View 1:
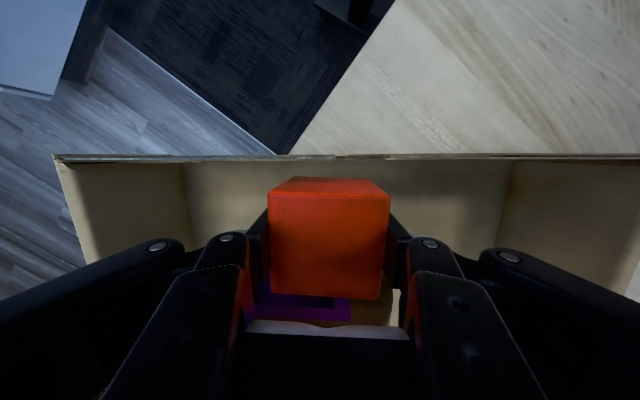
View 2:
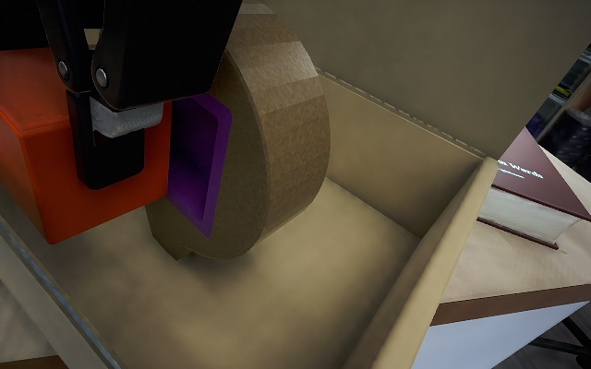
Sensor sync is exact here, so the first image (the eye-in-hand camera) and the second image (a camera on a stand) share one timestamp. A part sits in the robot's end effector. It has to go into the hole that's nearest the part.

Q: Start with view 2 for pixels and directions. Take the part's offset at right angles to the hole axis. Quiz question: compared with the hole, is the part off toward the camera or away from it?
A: Away from it
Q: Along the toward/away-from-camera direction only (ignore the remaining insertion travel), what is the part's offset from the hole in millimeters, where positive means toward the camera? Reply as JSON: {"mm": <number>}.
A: {"mm": -18.5}
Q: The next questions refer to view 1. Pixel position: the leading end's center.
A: (325, 266)
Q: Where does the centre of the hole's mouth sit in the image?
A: (289, 268)
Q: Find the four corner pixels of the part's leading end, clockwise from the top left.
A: (292, 243), (362, 247), (379, 302), (269, 294)
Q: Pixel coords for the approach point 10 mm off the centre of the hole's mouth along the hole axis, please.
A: (288, 253)
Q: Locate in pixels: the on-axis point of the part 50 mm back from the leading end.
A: (329, 184)
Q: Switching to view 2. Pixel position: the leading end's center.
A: (136, 123)
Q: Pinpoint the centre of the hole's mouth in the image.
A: (168, 142)
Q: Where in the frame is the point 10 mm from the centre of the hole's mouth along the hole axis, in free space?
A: (147, 149)
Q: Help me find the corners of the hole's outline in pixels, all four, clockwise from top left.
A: (130, 52), (218, 118), (202, 223), (133, 159)
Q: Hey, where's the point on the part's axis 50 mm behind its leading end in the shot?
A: (4, 157)
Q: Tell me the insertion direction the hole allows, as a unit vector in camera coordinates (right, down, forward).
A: [0.61, -0.37, 0.71]
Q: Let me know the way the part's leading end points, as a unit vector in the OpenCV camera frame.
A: [0.61, -0.37, 0.70]
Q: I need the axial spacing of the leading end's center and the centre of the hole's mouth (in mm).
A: 1.3 mm
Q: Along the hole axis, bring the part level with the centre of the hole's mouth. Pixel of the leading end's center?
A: (139, 122)
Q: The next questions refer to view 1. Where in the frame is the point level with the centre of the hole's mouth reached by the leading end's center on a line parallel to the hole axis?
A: (325, 268)
